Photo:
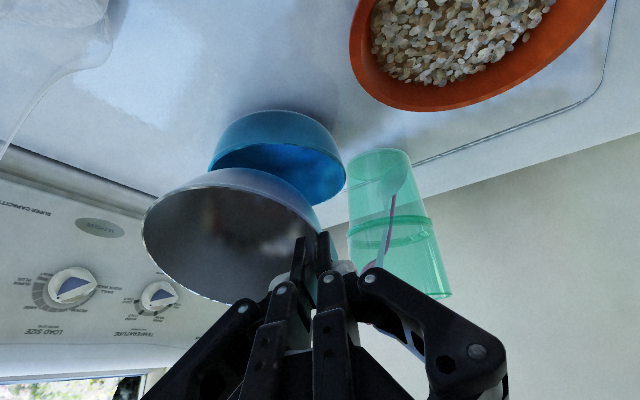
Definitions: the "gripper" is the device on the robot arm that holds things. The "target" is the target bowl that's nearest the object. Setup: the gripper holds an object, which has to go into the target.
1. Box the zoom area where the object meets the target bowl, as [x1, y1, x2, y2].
[150, 20, 530, 400]
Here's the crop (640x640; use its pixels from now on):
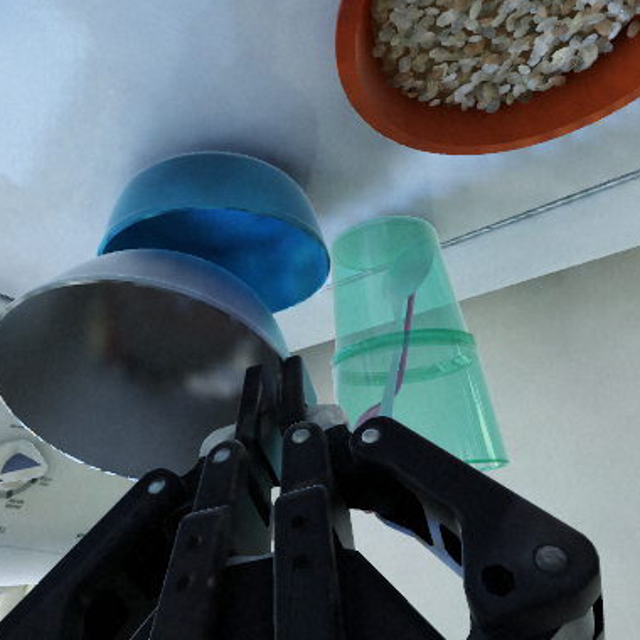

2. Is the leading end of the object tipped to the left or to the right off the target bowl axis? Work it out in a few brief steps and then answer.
Leading end at (178,317)
50 mm back along its center line: (146,401)
If it were straight, that would be at (173,427)
The difference has a component of 25.6 px to the left
At about 2.59 px/mm, that's 25.6 / 2.59 = 9.9 mm
Its tail end leans asin(9.9 / 50) = 11° that way, so its leading end points to the right
=> Right

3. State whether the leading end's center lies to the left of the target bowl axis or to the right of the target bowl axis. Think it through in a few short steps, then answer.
Leading end at (178,317), target bowl at (217,273)
Gap along the axis ≈ 26.0 mm
Pushed straight in, it lands at (181,268)
Its miss has a component of 36.0 px to the left
Scale that way ≈ 2.09 px/mm
Offset = 36.0 / 2.09 = 17.2 mm
=> Left

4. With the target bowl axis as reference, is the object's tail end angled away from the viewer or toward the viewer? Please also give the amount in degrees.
23° toward

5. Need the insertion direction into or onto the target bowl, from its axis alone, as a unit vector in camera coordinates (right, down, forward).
[-0.05, -0.89, 0.45]

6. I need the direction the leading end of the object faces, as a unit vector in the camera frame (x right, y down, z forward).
[0.09, -0.62, 0.78]

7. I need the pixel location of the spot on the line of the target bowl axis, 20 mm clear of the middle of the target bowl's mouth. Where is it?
(216,310)
